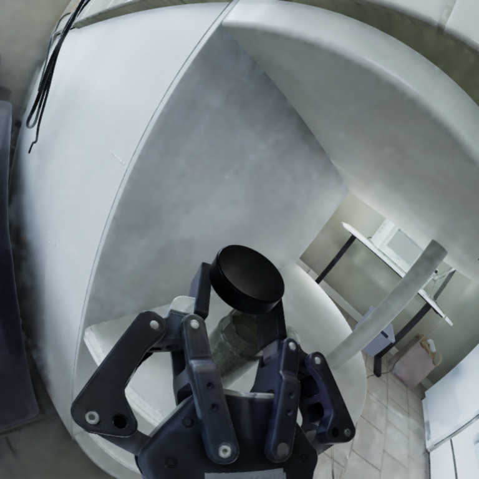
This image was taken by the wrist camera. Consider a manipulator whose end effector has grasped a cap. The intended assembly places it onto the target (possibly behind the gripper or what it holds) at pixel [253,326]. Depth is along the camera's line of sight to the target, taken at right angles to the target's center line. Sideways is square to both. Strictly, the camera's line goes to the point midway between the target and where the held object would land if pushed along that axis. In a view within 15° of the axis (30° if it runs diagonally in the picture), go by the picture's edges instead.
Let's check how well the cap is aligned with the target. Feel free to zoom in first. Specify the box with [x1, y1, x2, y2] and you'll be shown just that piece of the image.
[130, 200, 330, 400]
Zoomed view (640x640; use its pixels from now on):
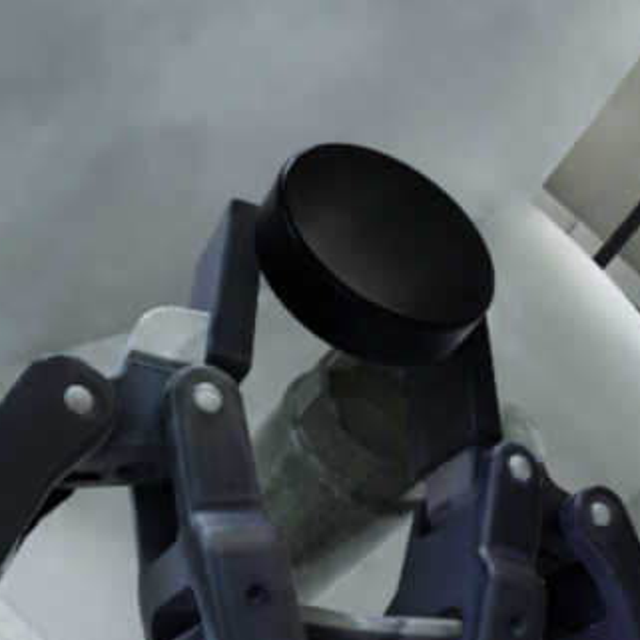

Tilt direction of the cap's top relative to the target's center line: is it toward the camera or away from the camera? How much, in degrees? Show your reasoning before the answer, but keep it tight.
Bottom at (363, 268)
10 mm back along its center line: (389, 233)
If it were straight, that would be at (392, 230)
The difference has a component of 3.9 px toward the camera
At about 2.35 px/mm, that's 3.9 / 2.35 = 1.7 mm
Its top leans asin(1.7 / 10) = 10° that way, so its bottom points away from the camera
Final answer: toward, 10°

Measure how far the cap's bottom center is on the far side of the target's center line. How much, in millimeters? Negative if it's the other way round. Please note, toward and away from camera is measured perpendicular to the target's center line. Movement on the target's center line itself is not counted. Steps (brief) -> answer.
Bottom at (363, 268), target at (395, 405)
Gap along the axis ≈ 30.7 mm
Pushed straight on, it lands at (284, 371)
Its miss has a component of 44.4 px toward the camera
Scale that way ≈ 2.72 px/mm
Offset = 44.4 / 2.72 = 16.3 mm
Final answer: -16.3

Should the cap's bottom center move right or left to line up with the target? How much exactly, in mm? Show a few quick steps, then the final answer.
Bottom at (363, 268), target at (395, 405)
Gap along the axis ≈ 30.7 mm
Pushed straight on, it lands at (284, 371)
Its miss has a component of 106.4 px left
Scale that way ≈ 4.63 px/mm
Offset = 106.4 / 4.63 = 23.0 mm
Final answer: right, 23.0 mm
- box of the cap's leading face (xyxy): [251, 182, 464, 369]
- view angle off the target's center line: 56°
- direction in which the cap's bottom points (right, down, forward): [-0.46, 0.74, 0.49]
